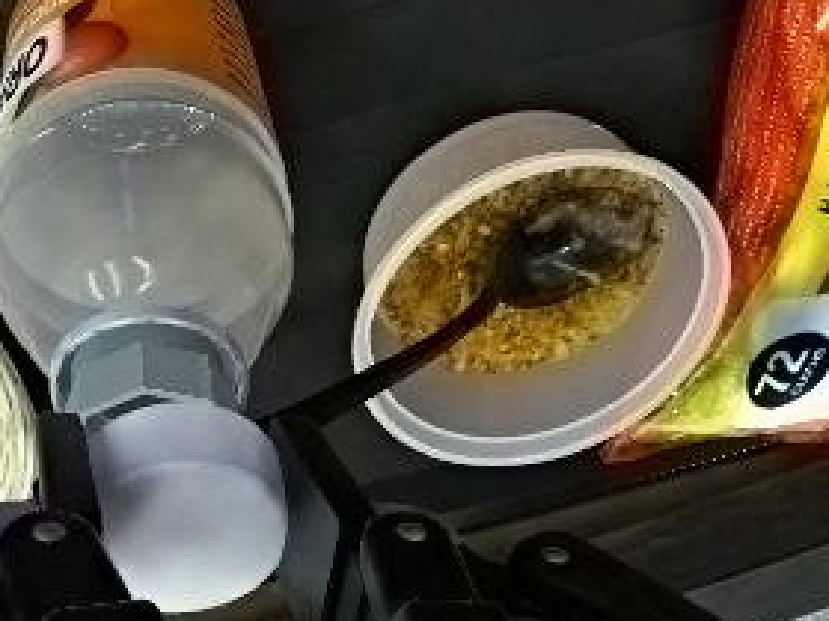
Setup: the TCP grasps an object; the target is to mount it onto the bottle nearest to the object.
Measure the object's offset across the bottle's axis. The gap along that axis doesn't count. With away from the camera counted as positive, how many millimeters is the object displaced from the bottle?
4.1 mm
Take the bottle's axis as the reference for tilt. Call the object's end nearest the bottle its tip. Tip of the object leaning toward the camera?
No
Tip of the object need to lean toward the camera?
Yes
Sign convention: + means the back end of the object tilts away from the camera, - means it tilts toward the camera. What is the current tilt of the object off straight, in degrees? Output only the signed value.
-5.0
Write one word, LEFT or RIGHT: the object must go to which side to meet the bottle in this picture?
LEFT
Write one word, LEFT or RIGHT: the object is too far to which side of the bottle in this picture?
RIGHT
